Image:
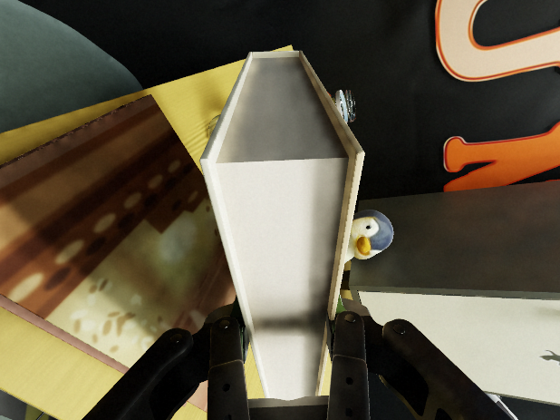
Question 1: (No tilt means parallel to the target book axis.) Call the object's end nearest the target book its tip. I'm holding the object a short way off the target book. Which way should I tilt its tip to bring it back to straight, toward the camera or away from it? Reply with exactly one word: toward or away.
away
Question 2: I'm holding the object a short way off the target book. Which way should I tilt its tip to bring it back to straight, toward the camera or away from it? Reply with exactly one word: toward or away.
away
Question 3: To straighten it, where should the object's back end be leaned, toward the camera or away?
It should be leaned toward the camera.
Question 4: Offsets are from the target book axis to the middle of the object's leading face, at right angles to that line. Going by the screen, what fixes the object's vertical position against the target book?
Bring it lower
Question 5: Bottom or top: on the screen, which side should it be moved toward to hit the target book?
bottom
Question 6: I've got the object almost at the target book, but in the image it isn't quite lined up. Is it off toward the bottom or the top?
top
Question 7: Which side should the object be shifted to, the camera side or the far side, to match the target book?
The far side, 8.7 mm.
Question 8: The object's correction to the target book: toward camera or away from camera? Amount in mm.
Away from camera, 8.7 mm.
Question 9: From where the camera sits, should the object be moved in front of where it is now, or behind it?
behind
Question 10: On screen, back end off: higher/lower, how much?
Higher, 2°
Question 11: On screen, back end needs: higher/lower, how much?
Lower, 2°
